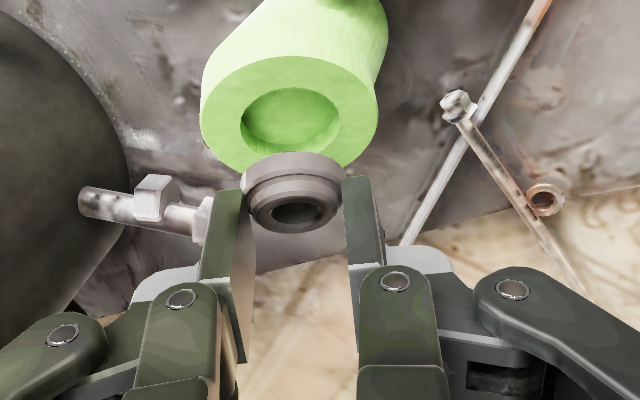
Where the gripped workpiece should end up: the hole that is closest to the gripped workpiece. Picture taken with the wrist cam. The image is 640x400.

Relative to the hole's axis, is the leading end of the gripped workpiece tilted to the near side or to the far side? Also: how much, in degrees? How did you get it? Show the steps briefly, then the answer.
Leading end at (293, 179)
10 mm back along its center line: (295, 215)
If it were straight, that would be at (295, 212)
The difference has a component of 3.6 px to the far side
At about 2.59 px/mm, that's 3.6 / 2.59 = 1.4 mm
Its back end leans asin(1.4 / 10) = 8° that way, so its leading end points to the near side
So: 8 degrees to the near side
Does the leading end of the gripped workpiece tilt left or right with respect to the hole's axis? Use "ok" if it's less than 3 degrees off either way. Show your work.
Leading end at (293, 179)
10 mm back along its center line: (295, 215)
If it were straight, that would be at (295, 212)
The difference has a component of 0.5 px left
At about 4.35 px/mm, that's 0.5 / 4.35 = 0.1 mm
Its back end leans asin(0.1 / 10) = 1° that way, so its leading end points right
So: ok
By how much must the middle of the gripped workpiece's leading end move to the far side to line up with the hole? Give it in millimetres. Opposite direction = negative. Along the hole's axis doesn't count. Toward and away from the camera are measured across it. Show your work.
Leading end at (293, 179), hole at (290, 126)
Gap along the axis ≈ 17.4 mm
Pushed straight in, it lands at (289, 127)
Its miss has a component of 1.4 px to the far side
Scale that way ≈ 2.77 px/mm
Offset = 1.4 / 2.77 = 0.5 mm
So: -0.5
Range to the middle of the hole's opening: 15.2 cm
